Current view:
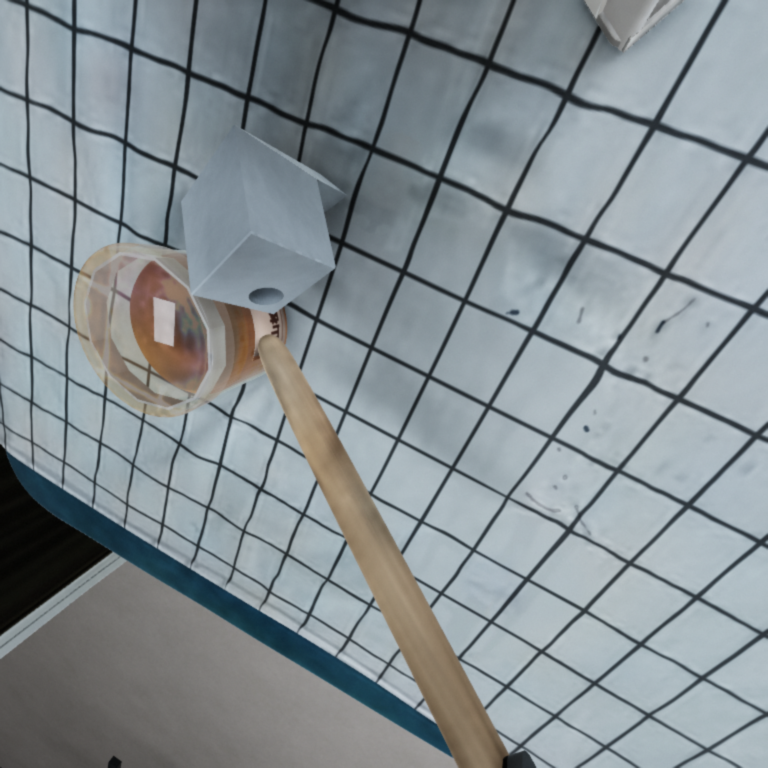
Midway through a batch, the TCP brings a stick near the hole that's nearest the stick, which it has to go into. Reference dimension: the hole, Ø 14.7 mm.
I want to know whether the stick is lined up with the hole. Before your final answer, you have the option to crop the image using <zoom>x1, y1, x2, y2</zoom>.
<zoom>160, 260, 380, 480</zoom>
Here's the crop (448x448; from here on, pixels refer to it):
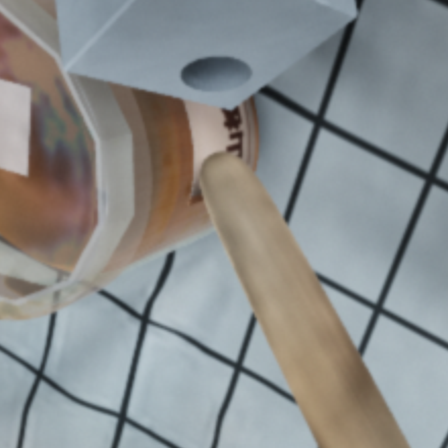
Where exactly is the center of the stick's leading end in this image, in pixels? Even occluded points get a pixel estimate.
(216, 160)
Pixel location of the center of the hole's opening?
(216, 74)
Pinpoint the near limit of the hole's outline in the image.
(214, 56)
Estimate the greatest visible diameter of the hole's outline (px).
72 px
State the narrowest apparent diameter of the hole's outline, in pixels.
35 px
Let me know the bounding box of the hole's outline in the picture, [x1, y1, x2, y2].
[180, 56, 251, 91]
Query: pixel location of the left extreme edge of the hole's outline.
(180, 77)
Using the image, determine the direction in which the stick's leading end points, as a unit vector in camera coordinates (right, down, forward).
[-0.50, -0.83, 0.25]
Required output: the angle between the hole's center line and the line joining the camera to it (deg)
60°
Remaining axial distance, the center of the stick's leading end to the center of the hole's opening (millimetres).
19 mm
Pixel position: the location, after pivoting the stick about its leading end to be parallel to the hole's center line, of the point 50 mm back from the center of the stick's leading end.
(253, 396)
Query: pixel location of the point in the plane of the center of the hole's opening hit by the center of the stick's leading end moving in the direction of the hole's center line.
(204, 80)
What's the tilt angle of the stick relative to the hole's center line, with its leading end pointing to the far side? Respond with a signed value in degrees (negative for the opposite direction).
7
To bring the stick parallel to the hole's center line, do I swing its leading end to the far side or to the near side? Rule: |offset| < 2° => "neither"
near side
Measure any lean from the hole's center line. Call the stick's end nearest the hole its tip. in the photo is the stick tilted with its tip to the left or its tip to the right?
left
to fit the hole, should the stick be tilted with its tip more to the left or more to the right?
right
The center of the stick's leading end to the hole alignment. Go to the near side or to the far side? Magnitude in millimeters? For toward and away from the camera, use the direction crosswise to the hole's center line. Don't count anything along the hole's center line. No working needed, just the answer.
near side, 2 mm
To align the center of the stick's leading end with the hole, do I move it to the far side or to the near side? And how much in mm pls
near side, 2 mm
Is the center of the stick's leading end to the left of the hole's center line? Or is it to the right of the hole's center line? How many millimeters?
left, 3 mm
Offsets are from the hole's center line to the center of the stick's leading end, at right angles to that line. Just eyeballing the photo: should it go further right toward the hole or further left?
It should go further right.
